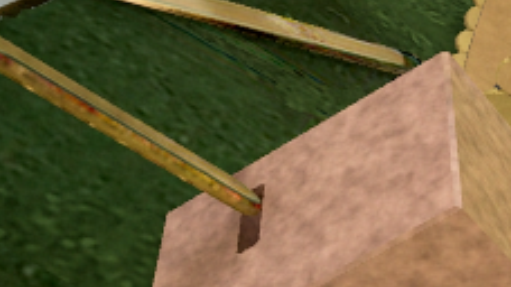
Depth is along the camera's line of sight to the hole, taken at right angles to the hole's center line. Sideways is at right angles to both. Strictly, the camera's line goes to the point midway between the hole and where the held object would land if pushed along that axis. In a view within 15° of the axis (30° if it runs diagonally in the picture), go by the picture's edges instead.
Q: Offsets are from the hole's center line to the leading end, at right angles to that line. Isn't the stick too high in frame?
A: Yes

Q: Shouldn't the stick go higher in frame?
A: No

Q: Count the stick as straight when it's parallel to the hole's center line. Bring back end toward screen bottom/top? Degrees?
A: Toward screen top, 10.4°

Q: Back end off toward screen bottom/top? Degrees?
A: Toward screen bottom, 10.4°

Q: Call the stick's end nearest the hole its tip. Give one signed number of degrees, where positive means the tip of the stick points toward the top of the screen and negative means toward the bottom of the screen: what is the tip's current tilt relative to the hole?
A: 10.4

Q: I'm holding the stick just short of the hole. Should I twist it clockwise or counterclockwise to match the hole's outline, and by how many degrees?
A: Clockwise, 26.8 degrees.

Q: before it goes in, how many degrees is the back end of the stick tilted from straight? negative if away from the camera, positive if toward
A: -8.1°

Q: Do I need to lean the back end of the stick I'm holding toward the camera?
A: Yes.
